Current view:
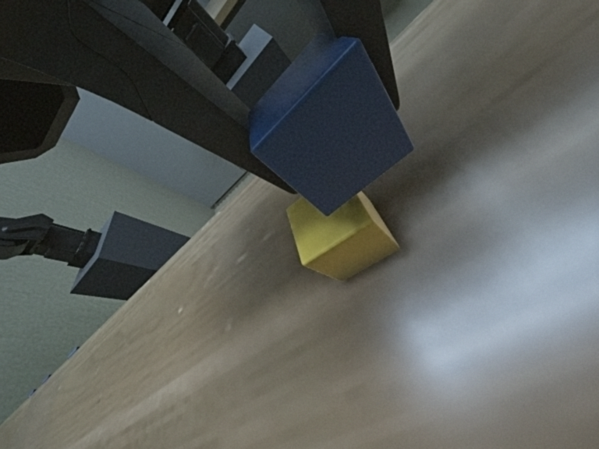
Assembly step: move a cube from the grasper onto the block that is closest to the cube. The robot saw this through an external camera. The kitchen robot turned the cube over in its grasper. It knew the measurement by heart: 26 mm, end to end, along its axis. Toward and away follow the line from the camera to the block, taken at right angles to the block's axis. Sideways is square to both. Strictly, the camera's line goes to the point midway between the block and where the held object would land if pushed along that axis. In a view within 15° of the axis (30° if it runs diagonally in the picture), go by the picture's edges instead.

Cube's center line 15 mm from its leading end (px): (318, 124)
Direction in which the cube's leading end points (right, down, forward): [0.65, 0.47, 0.60]
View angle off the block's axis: 43°
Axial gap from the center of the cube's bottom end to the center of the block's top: 12 mm
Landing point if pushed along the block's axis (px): (367, 184)
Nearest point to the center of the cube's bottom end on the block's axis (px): (300, 198)
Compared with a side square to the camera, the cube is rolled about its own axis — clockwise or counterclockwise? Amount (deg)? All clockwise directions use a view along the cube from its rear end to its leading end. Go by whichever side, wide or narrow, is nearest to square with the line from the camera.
0°
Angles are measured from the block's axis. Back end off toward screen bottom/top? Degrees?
Toward screen top, 2°
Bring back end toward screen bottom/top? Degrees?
Toward screen bottom, 2°
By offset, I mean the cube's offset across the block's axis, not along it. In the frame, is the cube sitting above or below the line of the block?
Above
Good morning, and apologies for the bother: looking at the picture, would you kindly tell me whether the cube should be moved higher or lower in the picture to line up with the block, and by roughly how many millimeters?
Lower, by 17 mm
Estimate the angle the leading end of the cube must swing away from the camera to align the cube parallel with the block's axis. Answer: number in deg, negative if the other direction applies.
8
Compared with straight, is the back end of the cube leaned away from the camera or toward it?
Away from the camera
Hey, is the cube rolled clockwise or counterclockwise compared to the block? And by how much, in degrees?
3° counterclockwise
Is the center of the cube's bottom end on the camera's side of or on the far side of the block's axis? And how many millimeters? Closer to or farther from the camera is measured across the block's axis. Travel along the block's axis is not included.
6 mm to the camera's side
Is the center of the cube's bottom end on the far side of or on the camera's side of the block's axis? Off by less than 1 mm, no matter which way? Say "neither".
Camera's side
